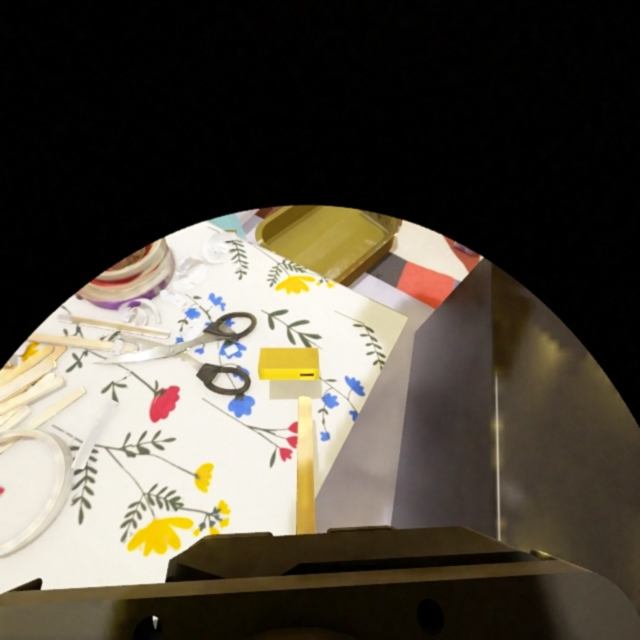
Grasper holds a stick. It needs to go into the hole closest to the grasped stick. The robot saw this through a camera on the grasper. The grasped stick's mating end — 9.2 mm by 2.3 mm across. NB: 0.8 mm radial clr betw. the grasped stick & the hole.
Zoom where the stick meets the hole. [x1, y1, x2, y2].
[260, 360, 360, 460]
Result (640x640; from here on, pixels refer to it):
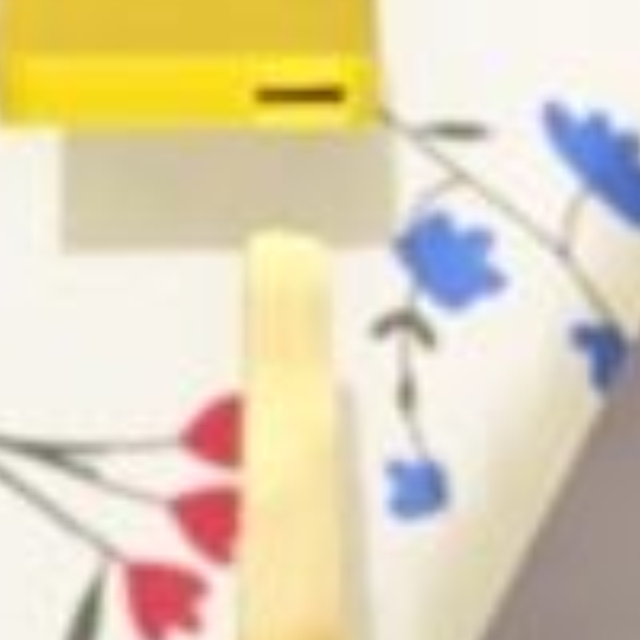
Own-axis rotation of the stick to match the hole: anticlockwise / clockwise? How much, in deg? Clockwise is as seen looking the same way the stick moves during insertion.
Can't tell exactly from this view: probably between 20 degrees clockwise and 11 degrees anticlockwise. A closer look or another angle would help.
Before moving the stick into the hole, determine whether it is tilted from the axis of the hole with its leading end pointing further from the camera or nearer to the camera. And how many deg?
further, 8 degrees
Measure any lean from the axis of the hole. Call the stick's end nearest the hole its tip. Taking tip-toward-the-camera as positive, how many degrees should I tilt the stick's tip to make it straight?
8 degrees
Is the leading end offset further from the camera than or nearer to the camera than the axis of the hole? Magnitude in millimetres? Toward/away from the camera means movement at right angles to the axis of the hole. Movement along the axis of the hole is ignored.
further, 2.7 mm
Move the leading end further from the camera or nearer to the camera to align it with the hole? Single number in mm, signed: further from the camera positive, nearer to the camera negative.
-2.7
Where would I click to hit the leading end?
[286, 240]
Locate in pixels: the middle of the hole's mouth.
[301, 95]
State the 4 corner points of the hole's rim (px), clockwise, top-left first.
[256, 85], [348, 85], [346, 105], [256, 105]
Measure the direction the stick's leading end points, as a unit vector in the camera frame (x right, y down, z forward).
[-0.05, -0.56, 0.83]
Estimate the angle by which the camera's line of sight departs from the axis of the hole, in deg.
53 degrees
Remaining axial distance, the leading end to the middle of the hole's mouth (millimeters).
17.8 mm
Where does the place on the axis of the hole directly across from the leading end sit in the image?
[305, 226]
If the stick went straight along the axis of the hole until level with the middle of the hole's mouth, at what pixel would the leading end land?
[284, 110]
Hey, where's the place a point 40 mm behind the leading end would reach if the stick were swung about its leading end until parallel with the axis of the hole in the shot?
[292, 606]
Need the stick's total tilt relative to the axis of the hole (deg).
8 degrees
